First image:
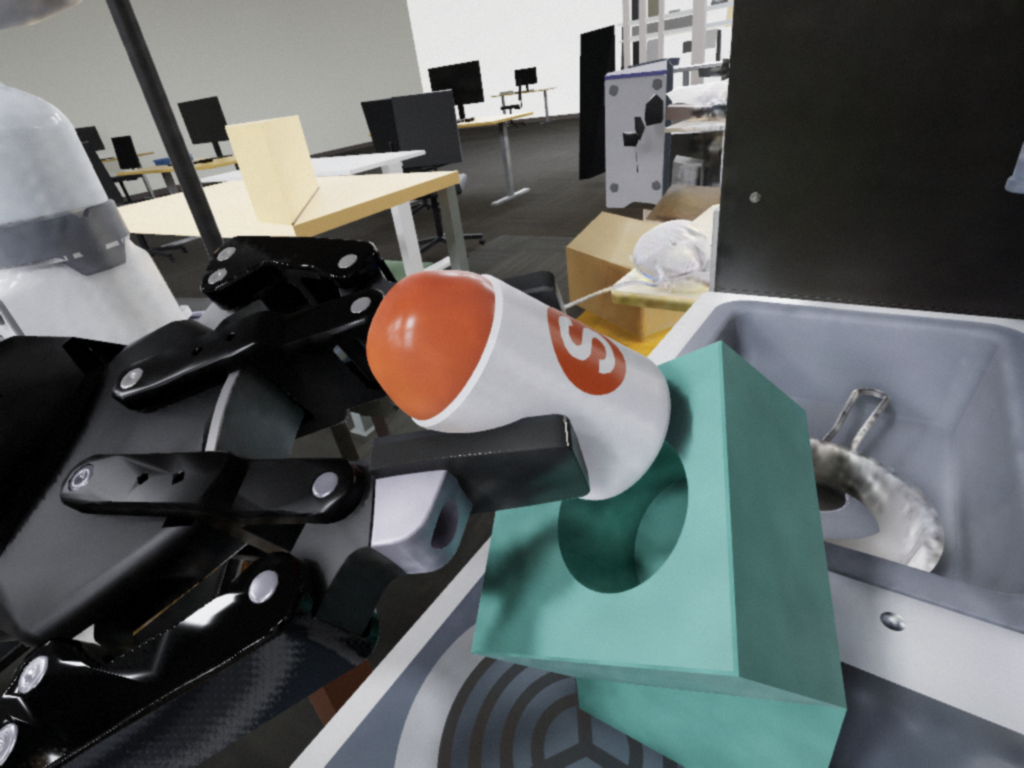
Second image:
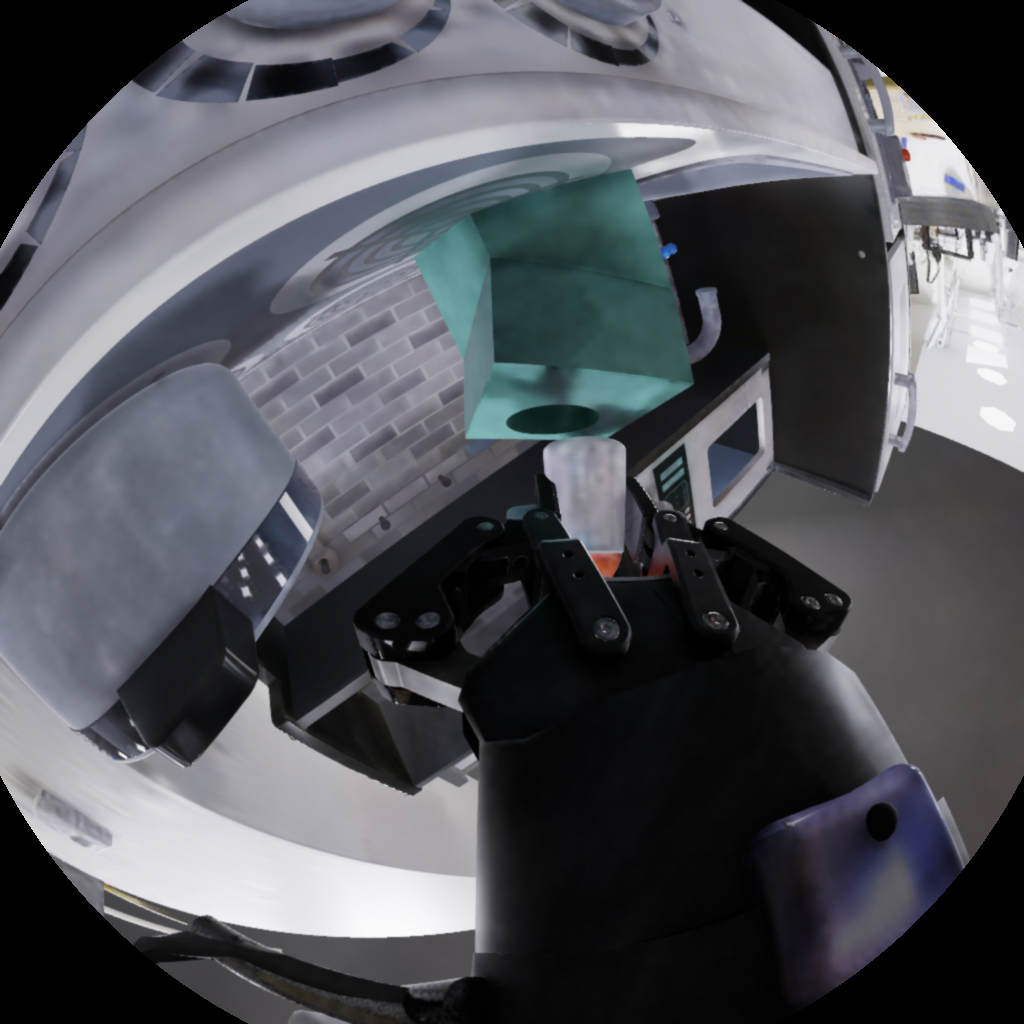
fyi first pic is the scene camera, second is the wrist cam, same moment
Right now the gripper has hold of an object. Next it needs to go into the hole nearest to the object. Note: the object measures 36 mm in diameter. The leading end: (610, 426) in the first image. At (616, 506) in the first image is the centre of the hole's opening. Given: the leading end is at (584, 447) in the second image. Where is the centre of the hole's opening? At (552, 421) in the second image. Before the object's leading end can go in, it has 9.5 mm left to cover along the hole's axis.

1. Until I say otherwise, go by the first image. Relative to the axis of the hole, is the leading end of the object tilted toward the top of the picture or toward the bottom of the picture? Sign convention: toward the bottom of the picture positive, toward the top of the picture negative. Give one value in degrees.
-3.5
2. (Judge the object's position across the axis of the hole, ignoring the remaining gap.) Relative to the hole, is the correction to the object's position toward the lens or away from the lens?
Toward the lens
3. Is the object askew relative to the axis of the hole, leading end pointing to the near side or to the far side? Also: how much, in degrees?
1.2° to the far side
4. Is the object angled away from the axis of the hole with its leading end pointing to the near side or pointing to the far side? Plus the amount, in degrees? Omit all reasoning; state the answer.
1.2° to the far side
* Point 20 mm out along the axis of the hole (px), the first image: (555, 477)
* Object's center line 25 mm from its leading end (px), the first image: (530, 387)
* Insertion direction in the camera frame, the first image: [0.75, 0.43, 0.50]
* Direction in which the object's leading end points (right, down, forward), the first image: [0.77, 0.37, 0.52]
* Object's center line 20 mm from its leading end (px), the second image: (585, 492)
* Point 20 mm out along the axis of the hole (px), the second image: (556, 468)
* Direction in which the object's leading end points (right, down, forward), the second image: [0.01, -0.99, 0.12]
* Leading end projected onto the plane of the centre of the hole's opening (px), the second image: (582, 426)
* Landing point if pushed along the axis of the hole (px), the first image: (636, 442)
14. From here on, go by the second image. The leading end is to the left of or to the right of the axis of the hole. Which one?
Right
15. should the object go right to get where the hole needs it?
no
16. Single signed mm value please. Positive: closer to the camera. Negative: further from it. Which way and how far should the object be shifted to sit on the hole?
10.7
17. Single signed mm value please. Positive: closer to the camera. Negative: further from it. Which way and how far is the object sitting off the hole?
-10.7
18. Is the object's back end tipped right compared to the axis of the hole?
No
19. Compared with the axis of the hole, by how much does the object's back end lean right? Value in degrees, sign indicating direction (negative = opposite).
-3.0
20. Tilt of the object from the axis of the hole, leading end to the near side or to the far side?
Far side
